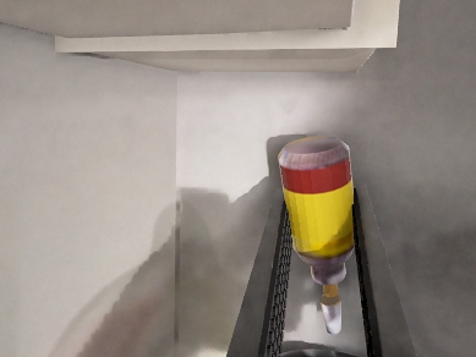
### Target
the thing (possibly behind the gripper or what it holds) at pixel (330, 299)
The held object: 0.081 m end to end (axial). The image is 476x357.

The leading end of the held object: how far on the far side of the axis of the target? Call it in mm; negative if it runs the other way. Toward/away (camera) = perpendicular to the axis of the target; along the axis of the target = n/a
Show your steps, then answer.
Leading end at (331, 291), target at (330, 299)
Gap along the axis ≈ 0.8 mm
Pushed straight in, it lands at (331, 293)
Its miss has a component of 5.7 px away from the camera
Scale that way ≈ 1.3 px/mm
Offset = 5.7 / 1.3 = 4.4 mm
Final answer: +4.4
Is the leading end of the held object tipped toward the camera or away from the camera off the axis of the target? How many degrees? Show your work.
Leading end at (331, 291)
50 mm back along its center line: (320, 204)
If it were straight, that would be at (321, 199)
The difference has a component of 4.5 px toward the camera
At about 0.72 px/mm, that's 4.5 / 0.72 = 6.2 mm
Its back end leans asin(6.2 / 50) = 7° that way, so its leading end points away from the camera
Final answer: Away, 7°
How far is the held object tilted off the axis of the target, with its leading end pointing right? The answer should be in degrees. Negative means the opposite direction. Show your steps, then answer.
Leading end at (331, 291)
50 mm back along its center line: (320, 204)
If it were straight, that would be at (321, 199)
The difference has a component of 2.0 px left
At about 2.04 px/mm, that's 2.0 / 2.04 = 1.0 mm
Its back end leans asin(1.0 / 50) = 1° that way, so its leading end points right
Final answer: +1
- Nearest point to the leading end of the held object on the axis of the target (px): (330, 297)
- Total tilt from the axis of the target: 7°
